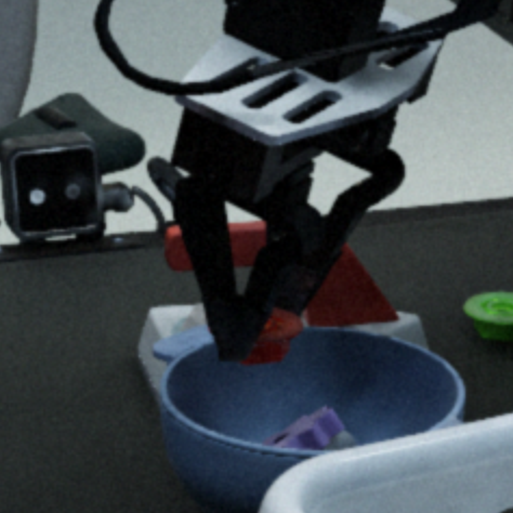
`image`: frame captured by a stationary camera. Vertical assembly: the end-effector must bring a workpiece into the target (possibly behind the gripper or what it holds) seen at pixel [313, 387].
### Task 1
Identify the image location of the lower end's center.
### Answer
(256, 352)
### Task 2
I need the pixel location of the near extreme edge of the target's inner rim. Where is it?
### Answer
(313, 450)
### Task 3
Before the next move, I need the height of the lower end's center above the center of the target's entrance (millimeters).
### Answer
12.0 mm
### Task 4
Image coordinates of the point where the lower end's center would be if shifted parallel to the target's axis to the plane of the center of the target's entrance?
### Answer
(255, 380)
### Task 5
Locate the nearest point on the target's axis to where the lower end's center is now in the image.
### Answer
(313, 358)
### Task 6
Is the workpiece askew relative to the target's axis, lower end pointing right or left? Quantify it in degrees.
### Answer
right, 1 degree
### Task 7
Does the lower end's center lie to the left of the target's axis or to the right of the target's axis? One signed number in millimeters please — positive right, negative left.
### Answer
-22.4
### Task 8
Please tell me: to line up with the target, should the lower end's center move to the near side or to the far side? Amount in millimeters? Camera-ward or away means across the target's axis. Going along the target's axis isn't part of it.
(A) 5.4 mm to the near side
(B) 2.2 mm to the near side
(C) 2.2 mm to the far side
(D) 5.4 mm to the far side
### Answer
A
